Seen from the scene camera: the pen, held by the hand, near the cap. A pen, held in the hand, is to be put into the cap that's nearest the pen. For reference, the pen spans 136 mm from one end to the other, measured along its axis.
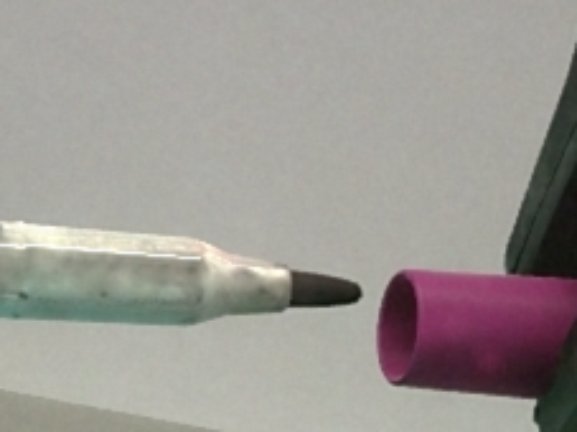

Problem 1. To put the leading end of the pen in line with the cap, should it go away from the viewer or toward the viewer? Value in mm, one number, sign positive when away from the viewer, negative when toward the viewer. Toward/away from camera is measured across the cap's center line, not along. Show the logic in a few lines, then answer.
Leading end at (361, 293), cap at (397, 327)
Gap along the axis ≈ 3.5 mm
Pushed straight in, it lands at (396, 296)
Its miss has a component of 3.2 px away from the viewer
Scale that way ≈ 4.05 px/mm
Offset = 3.2 / 4.05 = 0.8 mm
Answer: -0.8
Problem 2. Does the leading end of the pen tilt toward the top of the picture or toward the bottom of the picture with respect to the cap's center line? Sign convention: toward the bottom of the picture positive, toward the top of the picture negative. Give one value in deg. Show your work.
Leading end at (361, 293)
20 mm back along its center line: (151, 280)
If it were straight, that would be at (155, 276)
The difference has a component of 4.0 px toward the bottom of the picture
At about 11.11 px/mm, that's 4.0 / 11.11 = 0.4 mm
Its back end leans asin(0.4 / 20) = 1° that way, so its leading end points toward the top of the picture
Answer: -1
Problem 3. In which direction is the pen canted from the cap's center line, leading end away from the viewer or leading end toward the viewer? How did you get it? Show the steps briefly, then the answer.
Leading end at (361, 293)
20 mm back along its center line: (151, 280)
If it were straight, that would be at (155, 276)
The difference has a component of 3.9 px away from the viewer
At about 3.71 px/mm, that's 3.9 / 3.71 = 1.1 mm
Its back end leans asin(1.1 / 20) = 3° that way, so its leading end points toward the viewer
Answer: Toward
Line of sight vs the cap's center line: 68°
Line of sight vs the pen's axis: 72°
